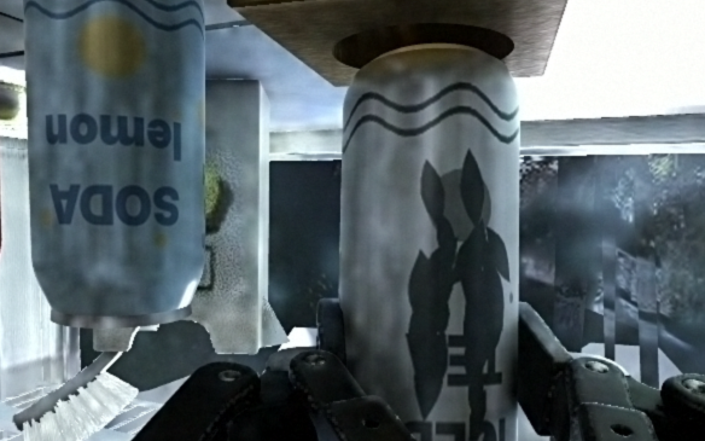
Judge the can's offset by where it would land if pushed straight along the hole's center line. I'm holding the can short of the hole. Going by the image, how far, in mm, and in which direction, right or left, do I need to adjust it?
2.7 mm, left
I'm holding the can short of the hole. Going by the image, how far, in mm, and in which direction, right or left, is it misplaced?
2.7 mm, right
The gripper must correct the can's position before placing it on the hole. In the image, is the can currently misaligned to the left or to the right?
To the right
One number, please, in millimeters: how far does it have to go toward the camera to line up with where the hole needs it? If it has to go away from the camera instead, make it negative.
+3.5 mm
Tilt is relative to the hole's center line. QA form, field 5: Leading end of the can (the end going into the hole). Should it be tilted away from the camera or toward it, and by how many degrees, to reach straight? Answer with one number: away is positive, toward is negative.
-8.2°
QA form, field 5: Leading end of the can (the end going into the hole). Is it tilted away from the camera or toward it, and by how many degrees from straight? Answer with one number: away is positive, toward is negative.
8.2°
